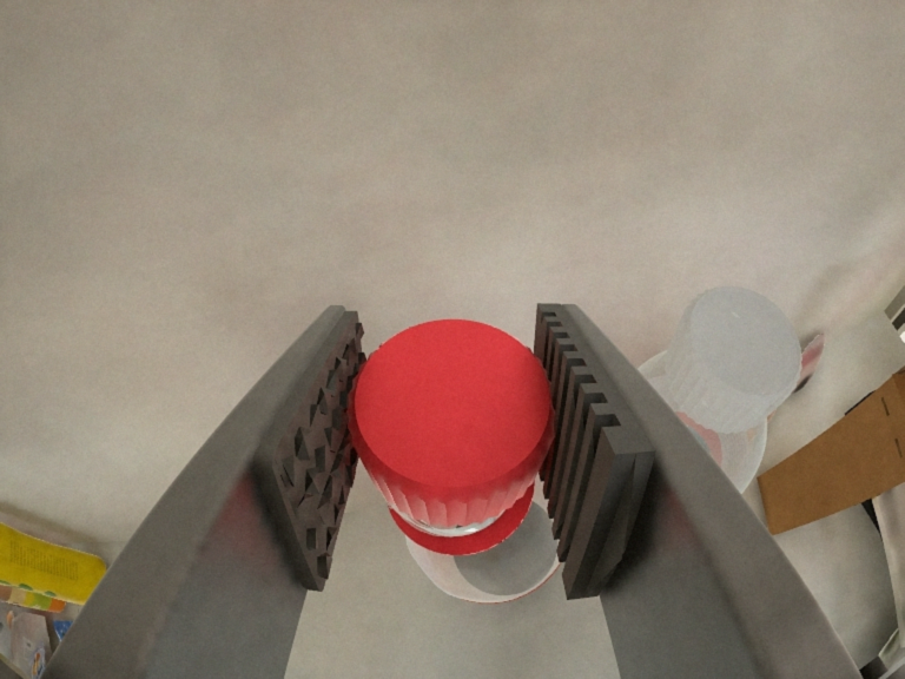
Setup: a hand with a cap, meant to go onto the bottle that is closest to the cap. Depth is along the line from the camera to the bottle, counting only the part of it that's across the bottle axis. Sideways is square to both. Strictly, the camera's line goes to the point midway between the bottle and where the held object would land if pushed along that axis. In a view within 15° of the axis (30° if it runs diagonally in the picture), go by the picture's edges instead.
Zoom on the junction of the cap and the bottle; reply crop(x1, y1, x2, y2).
crop(360, 340, 620, 600)
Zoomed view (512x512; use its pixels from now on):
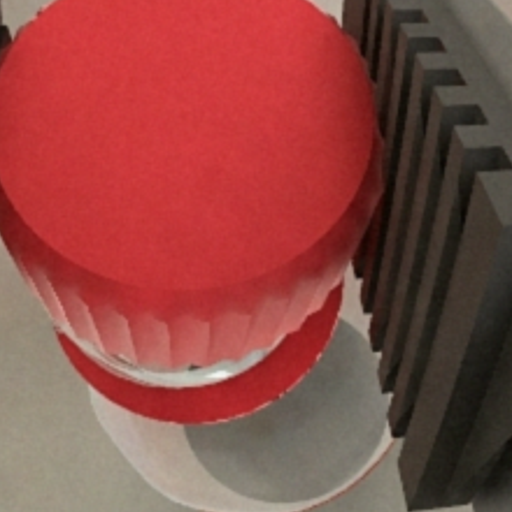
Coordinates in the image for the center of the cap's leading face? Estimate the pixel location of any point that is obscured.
x=182, y=202
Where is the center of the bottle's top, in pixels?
x=164, y=236
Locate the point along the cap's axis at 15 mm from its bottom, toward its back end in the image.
x=181, y=114
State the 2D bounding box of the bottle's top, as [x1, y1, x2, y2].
[33, 114, 302, 371]
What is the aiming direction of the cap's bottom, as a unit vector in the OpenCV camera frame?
[0.01, 0.63, 0.78]
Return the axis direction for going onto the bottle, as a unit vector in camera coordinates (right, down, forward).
[0.18, 0.55, 0.82]
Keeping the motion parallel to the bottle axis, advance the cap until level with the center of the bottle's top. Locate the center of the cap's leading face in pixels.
x=189, y=215
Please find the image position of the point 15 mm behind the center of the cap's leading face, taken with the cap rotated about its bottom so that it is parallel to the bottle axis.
x=143, y=132
